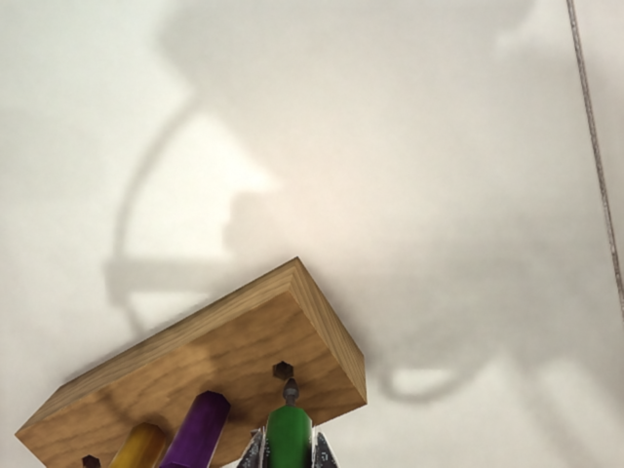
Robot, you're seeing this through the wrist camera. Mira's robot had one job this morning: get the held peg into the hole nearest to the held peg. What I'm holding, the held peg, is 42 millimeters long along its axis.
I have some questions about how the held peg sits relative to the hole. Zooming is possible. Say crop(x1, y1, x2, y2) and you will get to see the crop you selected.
crop(220, 308, 380, 468)
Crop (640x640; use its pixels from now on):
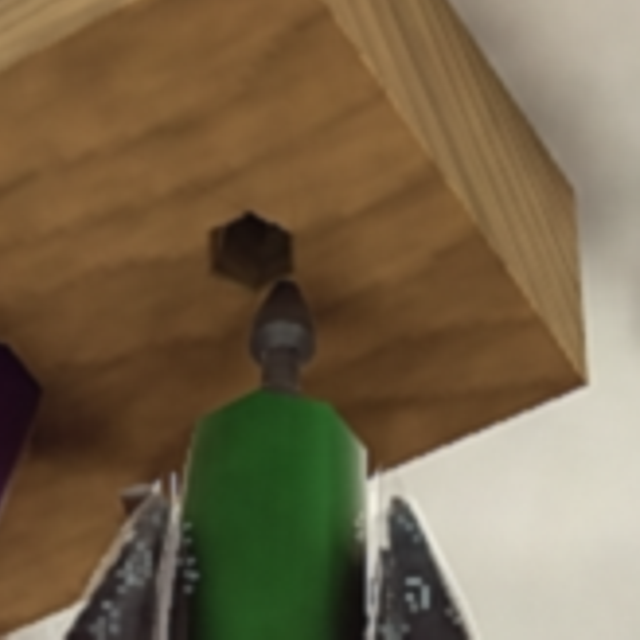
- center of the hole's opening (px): [251, 254]
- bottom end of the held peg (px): [286, 286]
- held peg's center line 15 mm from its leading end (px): [275, 446]
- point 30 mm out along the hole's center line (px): [176, 597]
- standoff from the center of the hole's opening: 1.2 mm
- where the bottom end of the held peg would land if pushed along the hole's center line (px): [288, 275]

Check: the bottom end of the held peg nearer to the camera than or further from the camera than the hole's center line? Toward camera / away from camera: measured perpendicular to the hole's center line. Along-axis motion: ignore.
further

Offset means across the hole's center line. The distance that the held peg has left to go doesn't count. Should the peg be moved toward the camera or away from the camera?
toward the camera

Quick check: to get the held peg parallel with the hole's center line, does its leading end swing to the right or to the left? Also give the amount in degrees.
4.5° right

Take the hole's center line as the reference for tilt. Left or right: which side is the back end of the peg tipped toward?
Right
